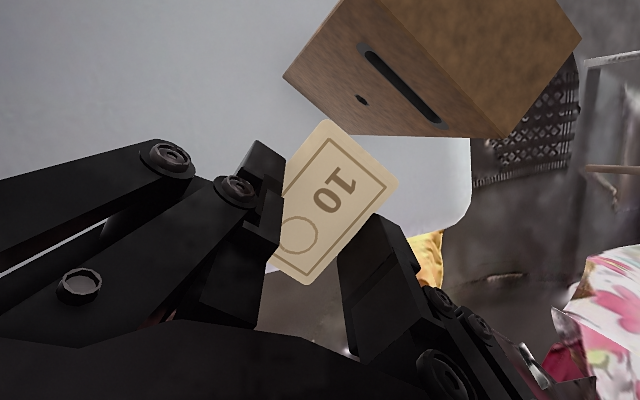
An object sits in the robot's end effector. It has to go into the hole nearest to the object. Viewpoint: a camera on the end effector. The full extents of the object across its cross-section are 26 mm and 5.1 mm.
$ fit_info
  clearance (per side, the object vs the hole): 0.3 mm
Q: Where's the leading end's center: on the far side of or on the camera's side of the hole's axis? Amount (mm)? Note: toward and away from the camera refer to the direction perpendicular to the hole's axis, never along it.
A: 2 mm to the camera's side

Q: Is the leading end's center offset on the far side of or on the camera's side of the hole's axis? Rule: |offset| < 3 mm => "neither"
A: neither

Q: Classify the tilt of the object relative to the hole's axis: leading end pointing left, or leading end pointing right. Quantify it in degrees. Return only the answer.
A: 4° right

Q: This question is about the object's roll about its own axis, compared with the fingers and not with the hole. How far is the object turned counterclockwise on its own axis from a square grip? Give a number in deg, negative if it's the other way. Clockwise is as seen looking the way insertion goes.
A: -1

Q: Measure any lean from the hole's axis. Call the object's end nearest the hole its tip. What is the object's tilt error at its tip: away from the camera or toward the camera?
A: The tip is off by 8° toward the camera.

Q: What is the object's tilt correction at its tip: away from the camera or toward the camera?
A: The tip needs 8° away from the camera.

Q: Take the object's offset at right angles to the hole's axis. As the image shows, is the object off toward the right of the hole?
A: Yes

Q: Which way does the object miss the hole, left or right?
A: right
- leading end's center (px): x=365, y=150
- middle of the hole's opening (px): x=404, y=89
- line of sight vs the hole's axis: 67°
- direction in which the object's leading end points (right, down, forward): [0.64, -0.75, -0.16]
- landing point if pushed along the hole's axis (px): x=411, y=89
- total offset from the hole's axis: 3 mm
